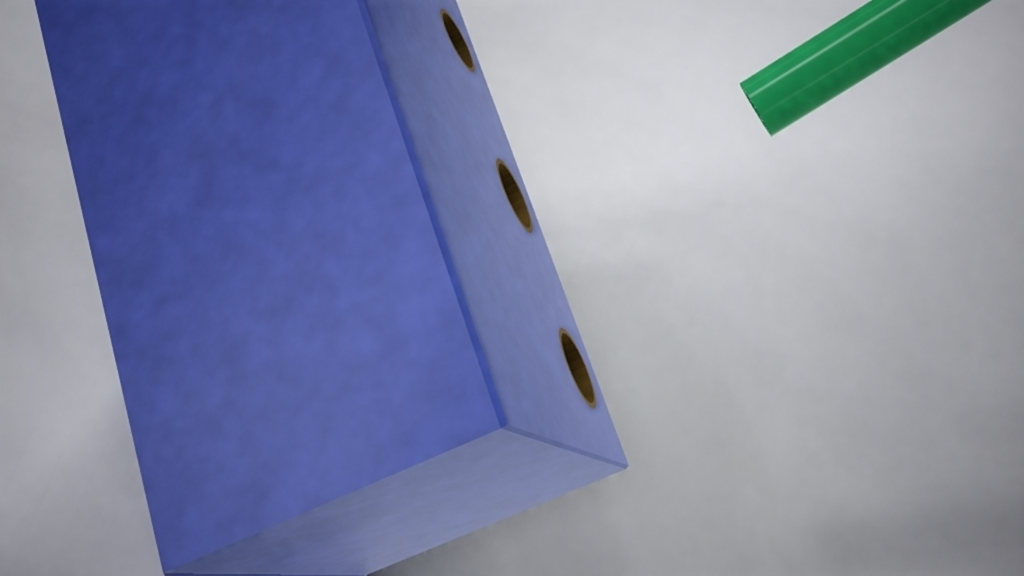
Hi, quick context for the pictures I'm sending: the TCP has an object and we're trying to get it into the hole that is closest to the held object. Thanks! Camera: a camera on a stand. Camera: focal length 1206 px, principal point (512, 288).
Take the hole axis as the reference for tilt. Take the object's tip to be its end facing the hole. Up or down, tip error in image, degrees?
Down 6°
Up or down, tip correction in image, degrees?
Up 6°
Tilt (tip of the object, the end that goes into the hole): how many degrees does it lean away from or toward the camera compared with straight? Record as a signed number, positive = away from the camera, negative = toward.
-2°
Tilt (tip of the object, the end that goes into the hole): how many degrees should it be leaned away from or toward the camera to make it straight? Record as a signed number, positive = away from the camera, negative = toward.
2°
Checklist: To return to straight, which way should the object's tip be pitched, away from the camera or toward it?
The tip should be pitched 2° away from the camera.
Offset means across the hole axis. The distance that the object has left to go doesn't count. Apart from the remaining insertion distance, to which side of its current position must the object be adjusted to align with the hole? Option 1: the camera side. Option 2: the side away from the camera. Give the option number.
1
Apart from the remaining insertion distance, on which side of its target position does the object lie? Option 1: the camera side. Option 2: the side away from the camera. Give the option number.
2
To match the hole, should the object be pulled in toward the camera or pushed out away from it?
Pulled in
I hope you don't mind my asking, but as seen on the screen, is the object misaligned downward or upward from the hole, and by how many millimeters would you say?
Downward, 3.7 mm
